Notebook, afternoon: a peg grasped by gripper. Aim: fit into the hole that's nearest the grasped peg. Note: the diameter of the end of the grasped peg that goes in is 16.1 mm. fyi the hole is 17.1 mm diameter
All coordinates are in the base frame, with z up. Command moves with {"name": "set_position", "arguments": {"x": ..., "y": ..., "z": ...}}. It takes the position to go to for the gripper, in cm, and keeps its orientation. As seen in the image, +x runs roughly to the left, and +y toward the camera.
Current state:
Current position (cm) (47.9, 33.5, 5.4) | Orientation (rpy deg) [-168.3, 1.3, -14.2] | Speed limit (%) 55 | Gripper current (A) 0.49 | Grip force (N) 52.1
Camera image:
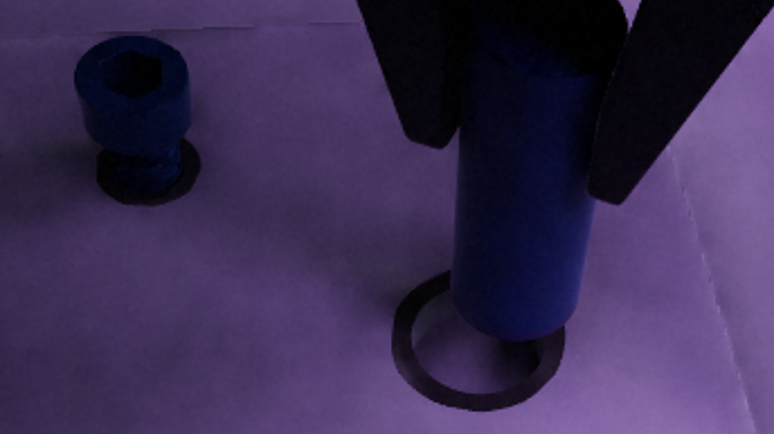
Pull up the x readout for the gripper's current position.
47.9
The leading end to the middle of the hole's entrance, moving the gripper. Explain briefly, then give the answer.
Now at (47.9, 33.5, 5.4)
Move by (0.4, 0.3, -0.8)
x: 47.9 + 0.4 = 48.3
y: 33.5 + 0.3 = 33.8
z: 5.4 - 0.8 = 4.6
Answer: {"name": "set_position", "arguments": {"x": 48.3, "y": 33.8, "z": 4.6}}
